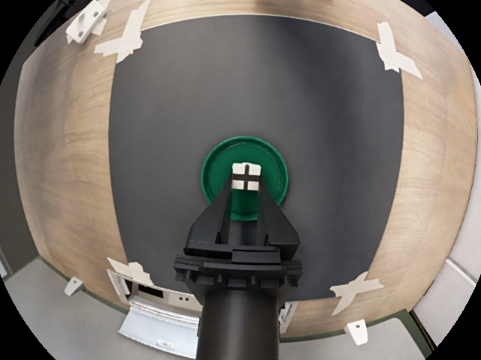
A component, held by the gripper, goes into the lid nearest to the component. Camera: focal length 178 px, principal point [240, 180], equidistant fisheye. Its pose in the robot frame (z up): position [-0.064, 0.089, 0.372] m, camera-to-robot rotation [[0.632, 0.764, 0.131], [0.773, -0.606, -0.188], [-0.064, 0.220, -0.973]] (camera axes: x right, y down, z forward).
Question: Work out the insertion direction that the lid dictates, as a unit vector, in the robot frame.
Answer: [0.00, 0.00, -1.00]

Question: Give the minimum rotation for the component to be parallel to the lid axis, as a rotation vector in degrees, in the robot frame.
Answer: [1, -1, 0]

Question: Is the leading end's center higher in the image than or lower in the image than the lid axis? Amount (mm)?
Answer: Higher, 7.9 mm

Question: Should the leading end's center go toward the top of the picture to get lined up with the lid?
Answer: No

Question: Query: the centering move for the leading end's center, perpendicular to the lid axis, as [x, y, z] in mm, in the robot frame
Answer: [5.5, -5.8, 0.0]

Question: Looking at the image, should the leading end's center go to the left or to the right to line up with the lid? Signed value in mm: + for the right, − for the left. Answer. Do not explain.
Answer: -1.0

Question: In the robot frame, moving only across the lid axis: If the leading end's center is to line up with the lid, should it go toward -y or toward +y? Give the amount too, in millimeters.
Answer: -y, 5.8 mm
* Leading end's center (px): [244, 175]
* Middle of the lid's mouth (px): [244, 181]
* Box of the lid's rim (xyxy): [202, 138, 285, 219]
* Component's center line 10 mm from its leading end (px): [244, 177]
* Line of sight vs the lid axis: 13°
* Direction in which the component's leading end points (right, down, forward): [0.04, -0.22, 0.97]
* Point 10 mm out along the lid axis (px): [243, 183]

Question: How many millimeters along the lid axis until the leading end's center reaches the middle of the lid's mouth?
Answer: Can't tell exactly when looking along the axis: about 1 to 21 mm. A side view would help.
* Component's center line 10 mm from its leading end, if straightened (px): [244, 177]
